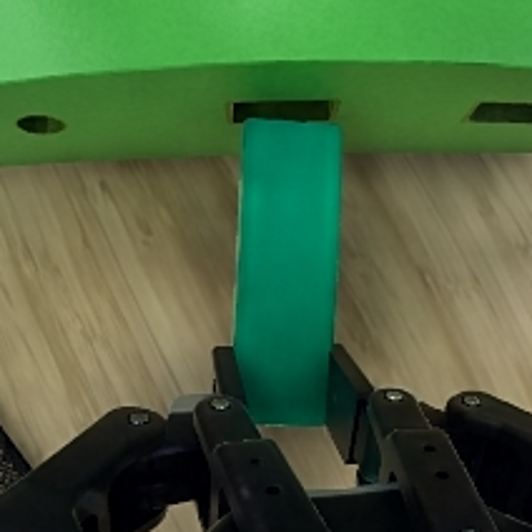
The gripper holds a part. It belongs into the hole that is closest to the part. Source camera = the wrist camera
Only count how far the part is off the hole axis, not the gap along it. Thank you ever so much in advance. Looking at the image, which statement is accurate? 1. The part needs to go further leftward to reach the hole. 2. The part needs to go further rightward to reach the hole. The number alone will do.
1

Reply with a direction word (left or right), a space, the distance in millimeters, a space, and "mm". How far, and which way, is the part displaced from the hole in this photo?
right 2.4 mm

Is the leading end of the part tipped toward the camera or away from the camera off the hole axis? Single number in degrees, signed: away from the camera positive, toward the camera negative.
-8

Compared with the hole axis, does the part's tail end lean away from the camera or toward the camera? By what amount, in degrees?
Away, 8°

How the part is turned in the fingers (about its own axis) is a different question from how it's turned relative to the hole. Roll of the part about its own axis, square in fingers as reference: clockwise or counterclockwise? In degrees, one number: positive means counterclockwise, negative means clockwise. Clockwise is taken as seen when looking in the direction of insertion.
2

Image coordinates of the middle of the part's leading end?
(290, 125)

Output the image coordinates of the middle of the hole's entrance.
(282, 112)

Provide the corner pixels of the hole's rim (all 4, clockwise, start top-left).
(230, 102), (335, 100), (329, 121), (233, 123)

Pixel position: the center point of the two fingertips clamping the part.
(275, 373)

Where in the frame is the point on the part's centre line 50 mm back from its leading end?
(284, 289)

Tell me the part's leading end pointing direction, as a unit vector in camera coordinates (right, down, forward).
[0.05, -1.00, 0.04]

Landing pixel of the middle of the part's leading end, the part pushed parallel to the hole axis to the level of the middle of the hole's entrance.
(289, 112)

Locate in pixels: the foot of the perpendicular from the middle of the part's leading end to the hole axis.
(283, 125)
